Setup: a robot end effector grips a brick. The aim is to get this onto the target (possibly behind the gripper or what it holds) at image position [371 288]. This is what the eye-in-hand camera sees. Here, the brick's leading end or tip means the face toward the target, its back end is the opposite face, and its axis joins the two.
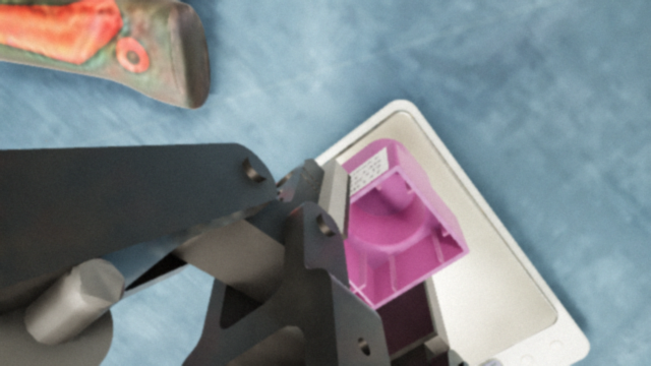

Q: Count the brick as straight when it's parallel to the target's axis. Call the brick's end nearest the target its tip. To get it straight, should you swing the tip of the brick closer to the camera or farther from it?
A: farther
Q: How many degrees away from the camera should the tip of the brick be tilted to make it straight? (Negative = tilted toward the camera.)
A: 7°
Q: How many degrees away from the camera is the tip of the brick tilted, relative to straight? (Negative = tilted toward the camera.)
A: -7°
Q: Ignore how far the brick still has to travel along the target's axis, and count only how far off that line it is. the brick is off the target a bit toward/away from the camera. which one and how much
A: toward, 32 mm
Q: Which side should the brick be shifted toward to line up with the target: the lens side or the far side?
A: the far side
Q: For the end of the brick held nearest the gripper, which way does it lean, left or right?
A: right
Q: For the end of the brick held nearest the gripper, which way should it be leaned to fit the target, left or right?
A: left
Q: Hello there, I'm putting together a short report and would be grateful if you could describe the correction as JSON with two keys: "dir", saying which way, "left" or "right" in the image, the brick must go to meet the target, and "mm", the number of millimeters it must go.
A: {"dir": "right", "mm": 15}
